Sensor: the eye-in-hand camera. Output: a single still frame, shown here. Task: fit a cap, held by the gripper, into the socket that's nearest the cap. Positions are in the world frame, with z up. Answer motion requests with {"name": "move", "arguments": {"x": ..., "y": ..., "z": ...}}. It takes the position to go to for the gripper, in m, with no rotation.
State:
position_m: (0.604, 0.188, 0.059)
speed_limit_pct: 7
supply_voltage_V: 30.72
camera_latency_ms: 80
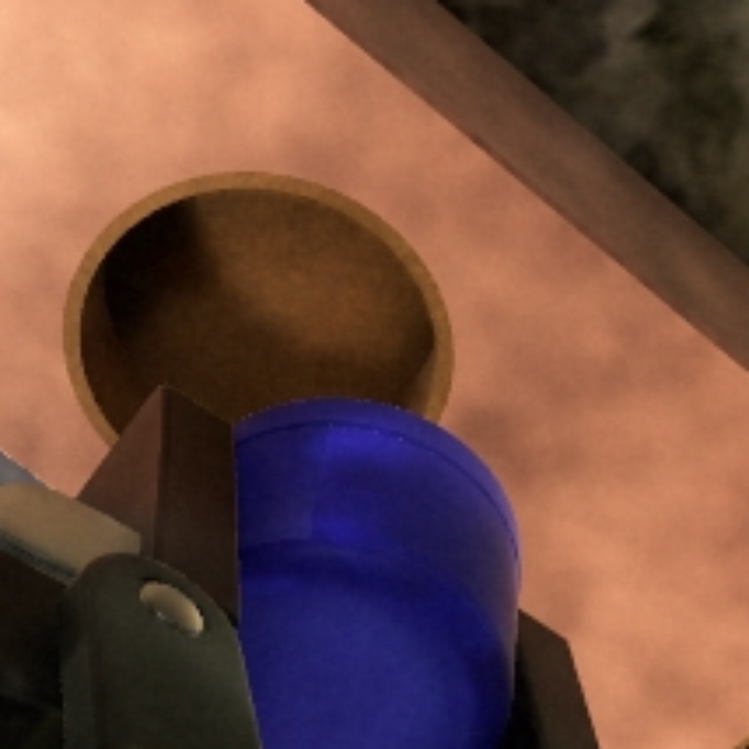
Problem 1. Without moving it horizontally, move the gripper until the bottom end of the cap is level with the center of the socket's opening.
{"name": "move", "arguments": {"x": 0.604, "y": 0.188, "z": 0.028}}
